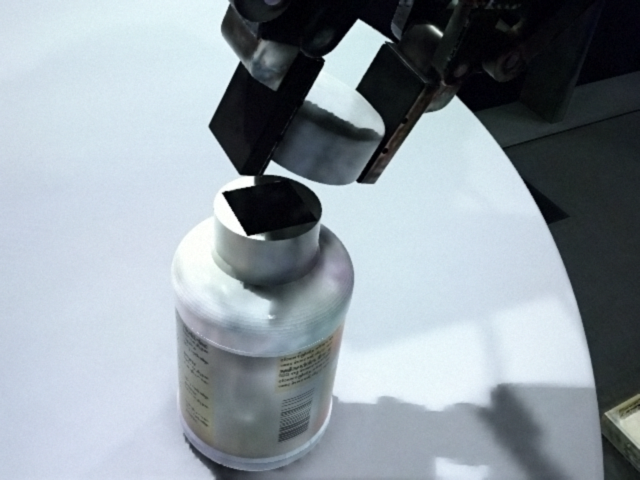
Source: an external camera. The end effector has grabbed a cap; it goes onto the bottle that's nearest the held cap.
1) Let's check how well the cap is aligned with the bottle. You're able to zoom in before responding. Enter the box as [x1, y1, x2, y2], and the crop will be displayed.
[110, 0, 380, 270]
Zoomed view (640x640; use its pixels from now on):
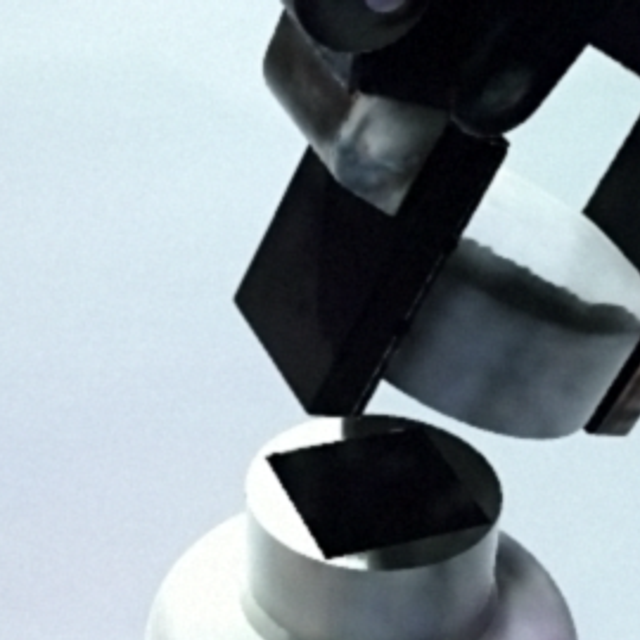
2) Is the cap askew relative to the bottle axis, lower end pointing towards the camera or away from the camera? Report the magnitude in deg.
4 degrees towards
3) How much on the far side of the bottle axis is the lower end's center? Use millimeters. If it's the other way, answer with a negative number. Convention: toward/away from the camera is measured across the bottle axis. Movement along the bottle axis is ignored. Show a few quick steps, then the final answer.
Lower end at (453, 335), bottle at (375, 487)
Gap along the axis ≈ 12.6 mm
Pushed straight on, it lands at (444, 419)
Its miss has a component of 73.6 px away from the camera
Scale that way ≈ 4.78 px/mm
Offset = 73.6 / 4.78 = 15.4 mm
=> 15.4
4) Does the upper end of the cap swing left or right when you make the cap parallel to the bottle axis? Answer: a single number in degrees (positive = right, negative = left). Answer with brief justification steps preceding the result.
Lower end at (453, 335)
10 mm back along its center line: (490, 269)
If it were straight, that would be at (460, 264)
The difference has a component of 30.5 px right
At about 8.4 px/mm, that's 30.5 / 8.4 = 3.6 mm
Its upper end leans asin(3.6 / 10) = 21° that way, so its lower end points left
=> -21
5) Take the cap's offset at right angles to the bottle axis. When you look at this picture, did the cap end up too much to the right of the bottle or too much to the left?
right
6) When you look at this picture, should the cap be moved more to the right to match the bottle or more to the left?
left
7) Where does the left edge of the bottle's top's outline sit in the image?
(245, 476)
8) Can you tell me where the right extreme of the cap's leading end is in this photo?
(592, 399)
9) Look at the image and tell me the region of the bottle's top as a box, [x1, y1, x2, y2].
[247, 413, 503, 569]
